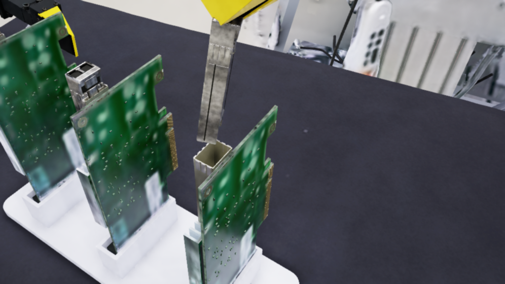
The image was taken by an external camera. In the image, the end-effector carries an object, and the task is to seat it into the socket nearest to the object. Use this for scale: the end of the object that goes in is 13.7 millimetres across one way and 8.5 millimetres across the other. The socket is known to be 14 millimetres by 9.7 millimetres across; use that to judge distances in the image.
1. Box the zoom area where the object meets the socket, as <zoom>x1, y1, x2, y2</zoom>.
<zoom>110, 30, 300, 220</zoom>
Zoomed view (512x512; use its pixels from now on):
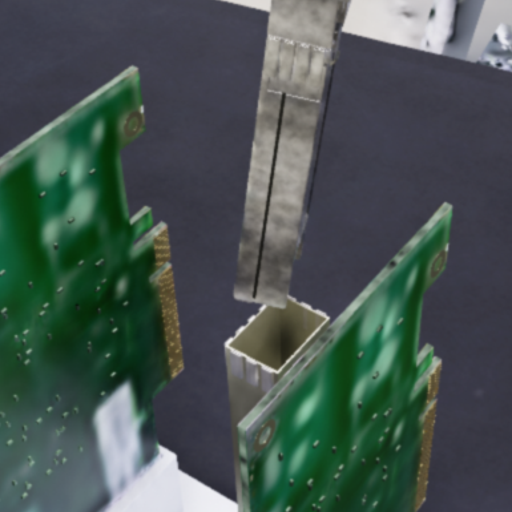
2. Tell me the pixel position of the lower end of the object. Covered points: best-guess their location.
(267, 280)
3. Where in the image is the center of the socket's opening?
(278, 331)
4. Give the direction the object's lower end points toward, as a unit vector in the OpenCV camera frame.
[-0.18, 0.73, 0.66]
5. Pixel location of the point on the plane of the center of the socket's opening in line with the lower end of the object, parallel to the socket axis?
(268, 300)
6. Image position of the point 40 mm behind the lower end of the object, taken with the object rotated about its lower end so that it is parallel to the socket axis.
(259, 72)
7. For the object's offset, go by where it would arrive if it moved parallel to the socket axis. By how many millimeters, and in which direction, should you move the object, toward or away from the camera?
7.1 mm toward the camera
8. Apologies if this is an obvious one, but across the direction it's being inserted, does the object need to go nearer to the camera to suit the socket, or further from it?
nearer
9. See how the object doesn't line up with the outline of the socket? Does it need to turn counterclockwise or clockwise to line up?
clockwise
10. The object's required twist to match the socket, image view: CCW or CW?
CW
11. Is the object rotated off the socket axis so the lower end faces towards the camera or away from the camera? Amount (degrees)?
towards, 2°
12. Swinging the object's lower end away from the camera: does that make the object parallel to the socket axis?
yes
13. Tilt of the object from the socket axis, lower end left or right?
left
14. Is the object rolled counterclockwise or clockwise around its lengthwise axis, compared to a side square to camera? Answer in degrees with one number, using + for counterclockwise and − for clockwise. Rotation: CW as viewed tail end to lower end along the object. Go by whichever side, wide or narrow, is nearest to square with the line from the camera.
-6
